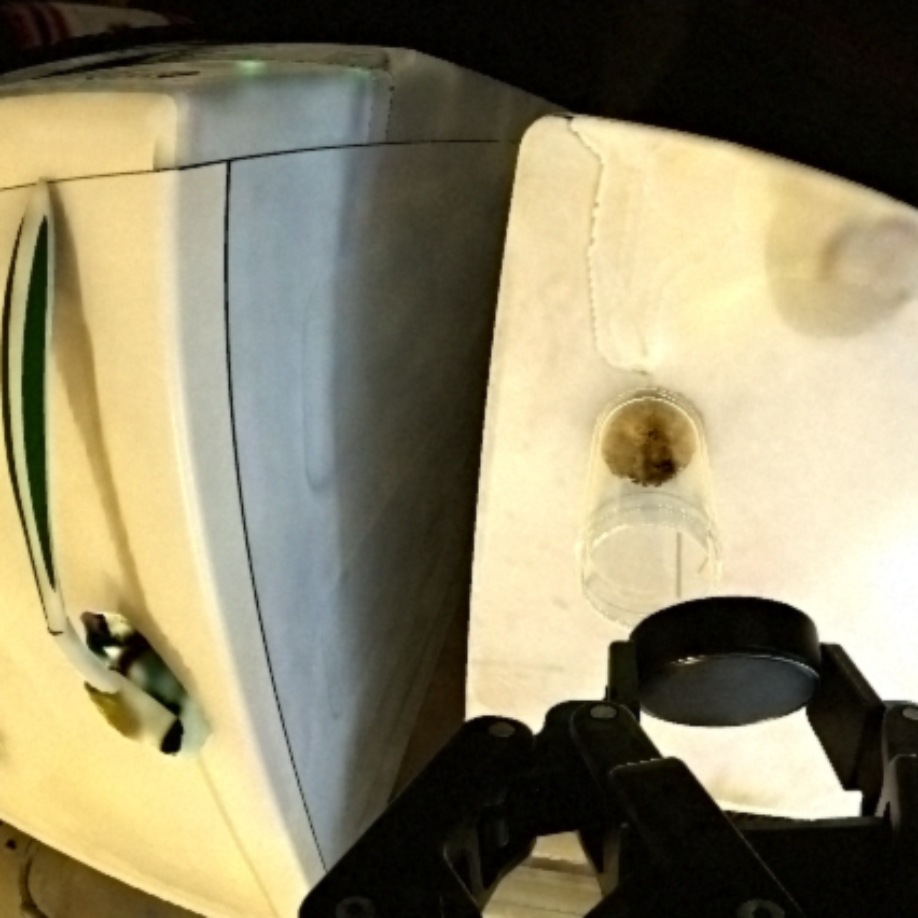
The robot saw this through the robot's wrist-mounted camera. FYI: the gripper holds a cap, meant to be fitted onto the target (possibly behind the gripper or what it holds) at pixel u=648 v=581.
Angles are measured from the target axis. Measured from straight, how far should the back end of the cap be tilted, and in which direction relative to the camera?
20°, toward the camera

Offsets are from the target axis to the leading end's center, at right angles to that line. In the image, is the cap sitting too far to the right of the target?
Yes

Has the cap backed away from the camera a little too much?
No

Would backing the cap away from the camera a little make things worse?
No

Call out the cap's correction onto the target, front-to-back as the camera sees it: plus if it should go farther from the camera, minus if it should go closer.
+3 mm
